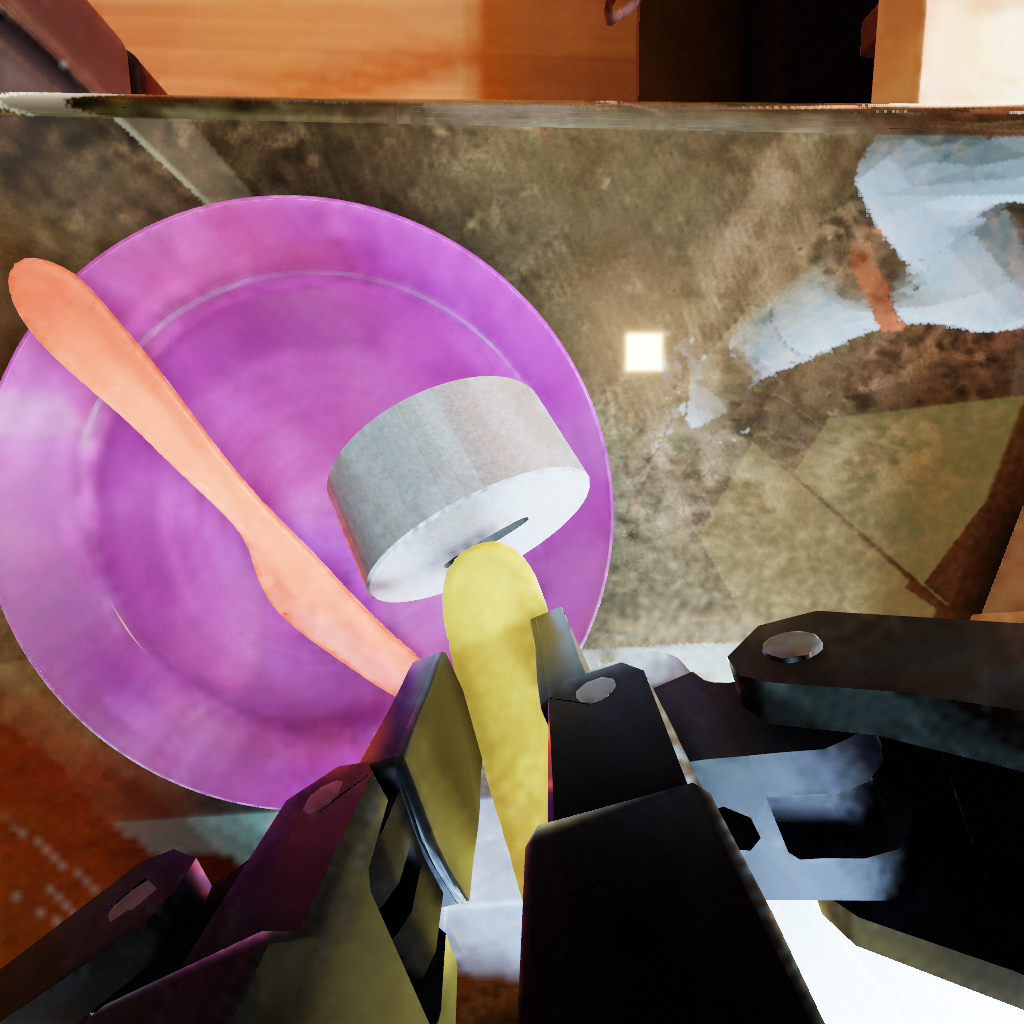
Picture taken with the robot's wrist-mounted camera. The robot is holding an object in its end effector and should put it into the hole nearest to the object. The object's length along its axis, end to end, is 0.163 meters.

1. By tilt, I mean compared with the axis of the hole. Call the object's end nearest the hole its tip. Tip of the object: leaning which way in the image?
Right
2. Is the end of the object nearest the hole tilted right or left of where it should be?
right
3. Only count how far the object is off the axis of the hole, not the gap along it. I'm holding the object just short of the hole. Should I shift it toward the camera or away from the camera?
I should shift it away from the camera.
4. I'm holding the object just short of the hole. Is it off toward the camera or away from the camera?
It's off toward the camera.
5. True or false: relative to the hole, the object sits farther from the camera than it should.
False
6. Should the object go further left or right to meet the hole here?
right
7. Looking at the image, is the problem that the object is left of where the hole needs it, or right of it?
It's left of it.
